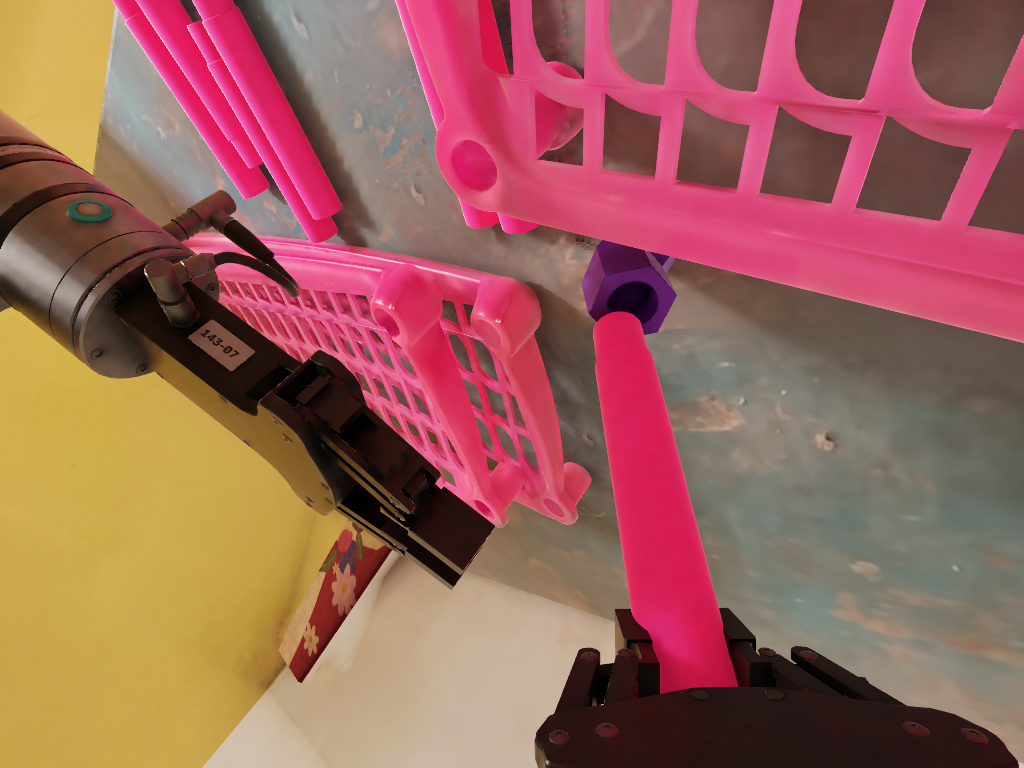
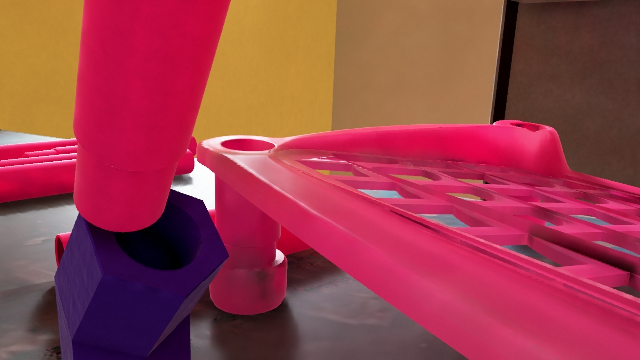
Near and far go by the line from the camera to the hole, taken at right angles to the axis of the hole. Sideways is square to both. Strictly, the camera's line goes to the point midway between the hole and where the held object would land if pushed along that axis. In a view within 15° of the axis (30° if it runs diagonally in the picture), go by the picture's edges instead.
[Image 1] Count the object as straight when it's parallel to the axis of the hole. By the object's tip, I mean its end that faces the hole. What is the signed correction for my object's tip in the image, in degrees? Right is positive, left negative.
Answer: -4°

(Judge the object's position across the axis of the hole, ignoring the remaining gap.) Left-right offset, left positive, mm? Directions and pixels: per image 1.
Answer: 10.4 mm

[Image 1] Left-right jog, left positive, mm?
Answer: -10.4 mm

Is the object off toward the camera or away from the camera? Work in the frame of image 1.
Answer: away from the camera

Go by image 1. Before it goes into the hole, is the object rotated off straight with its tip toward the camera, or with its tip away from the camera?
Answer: It's rotated with its tip toward the camera.
